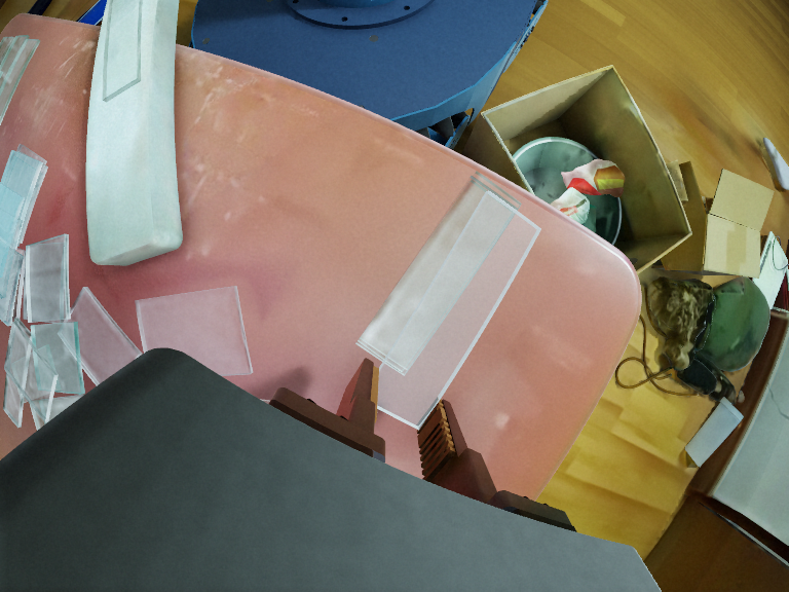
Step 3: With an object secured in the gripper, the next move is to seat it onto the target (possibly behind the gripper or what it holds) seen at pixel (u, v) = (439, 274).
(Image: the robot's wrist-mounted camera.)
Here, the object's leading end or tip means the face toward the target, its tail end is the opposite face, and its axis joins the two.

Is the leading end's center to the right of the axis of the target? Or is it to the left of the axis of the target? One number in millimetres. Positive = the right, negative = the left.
3.7

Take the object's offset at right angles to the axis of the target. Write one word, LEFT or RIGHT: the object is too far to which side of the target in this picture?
RIGHT

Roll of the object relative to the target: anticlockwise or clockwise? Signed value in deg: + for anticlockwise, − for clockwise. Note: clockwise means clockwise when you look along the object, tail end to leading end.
3.0

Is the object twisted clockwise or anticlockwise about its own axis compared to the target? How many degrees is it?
3.0° anticlockwise

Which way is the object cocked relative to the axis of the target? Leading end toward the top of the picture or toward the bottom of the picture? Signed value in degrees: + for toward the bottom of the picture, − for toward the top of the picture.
-2.8

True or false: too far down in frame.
True

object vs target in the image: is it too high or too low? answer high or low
low

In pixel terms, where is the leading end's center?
(453, 311)

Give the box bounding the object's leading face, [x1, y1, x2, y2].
[361, 192, 537, 426]

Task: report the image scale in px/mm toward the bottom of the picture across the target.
2.3

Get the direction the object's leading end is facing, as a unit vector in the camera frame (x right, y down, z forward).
[-0.11, -0.09, 0.99]

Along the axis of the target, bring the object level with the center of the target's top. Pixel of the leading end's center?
(447, 308)

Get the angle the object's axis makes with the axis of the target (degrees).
6.8
